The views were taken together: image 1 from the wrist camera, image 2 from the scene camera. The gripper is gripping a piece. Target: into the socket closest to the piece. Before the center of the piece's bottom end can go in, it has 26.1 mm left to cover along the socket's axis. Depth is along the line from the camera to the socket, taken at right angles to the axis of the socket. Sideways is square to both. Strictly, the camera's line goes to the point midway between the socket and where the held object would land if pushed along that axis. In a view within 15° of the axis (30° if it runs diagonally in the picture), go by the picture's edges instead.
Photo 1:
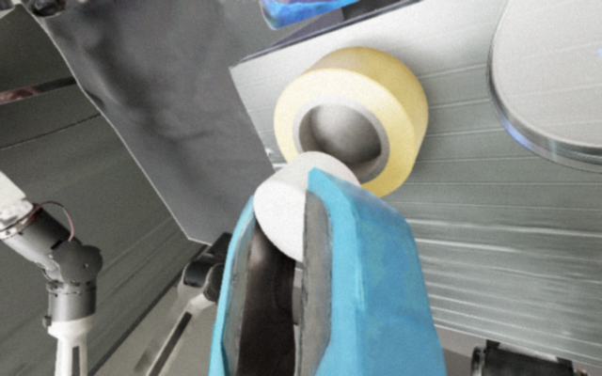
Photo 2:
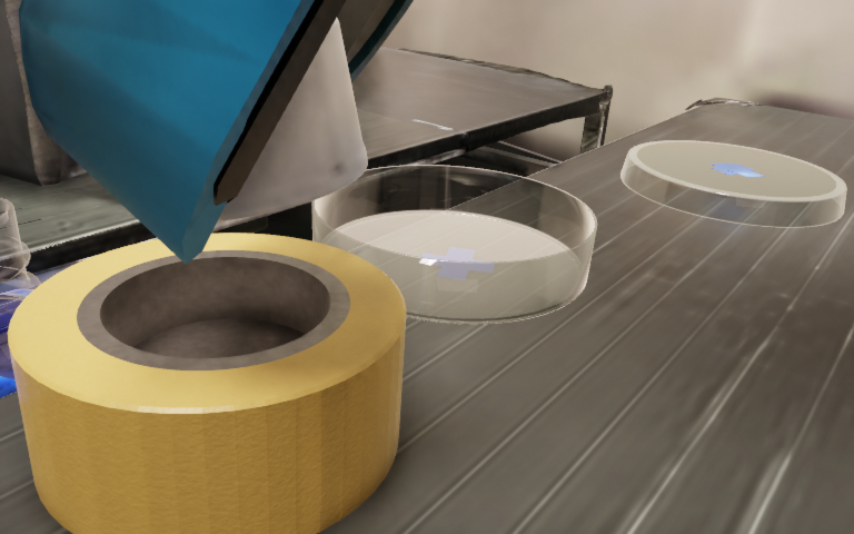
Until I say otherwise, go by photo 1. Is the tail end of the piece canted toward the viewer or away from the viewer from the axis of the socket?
toward

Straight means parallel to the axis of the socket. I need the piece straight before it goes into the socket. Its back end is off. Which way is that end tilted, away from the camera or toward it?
Toward the camera.

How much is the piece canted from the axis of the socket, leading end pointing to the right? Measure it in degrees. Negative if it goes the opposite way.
11

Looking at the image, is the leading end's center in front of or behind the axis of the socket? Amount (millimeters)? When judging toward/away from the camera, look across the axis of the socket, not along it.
6.0 mm behind

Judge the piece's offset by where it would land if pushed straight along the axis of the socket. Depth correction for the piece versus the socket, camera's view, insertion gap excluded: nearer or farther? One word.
nearer
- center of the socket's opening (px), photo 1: [337, 144]
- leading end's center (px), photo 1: [323, 193]
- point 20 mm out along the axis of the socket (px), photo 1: [320, 167]
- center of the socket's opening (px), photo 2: [219, 300]
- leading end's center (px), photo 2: [252, 181]
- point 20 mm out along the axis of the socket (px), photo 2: [214, 203]
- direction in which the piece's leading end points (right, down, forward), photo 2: [0.13, 0.91, 0.40]
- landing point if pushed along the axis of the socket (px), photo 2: [257, 314]
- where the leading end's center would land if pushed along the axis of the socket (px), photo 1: [344, 160]

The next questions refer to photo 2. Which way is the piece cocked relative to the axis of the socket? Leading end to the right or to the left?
right

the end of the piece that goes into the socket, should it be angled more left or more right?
left

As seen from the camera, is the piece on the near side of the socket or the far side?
near
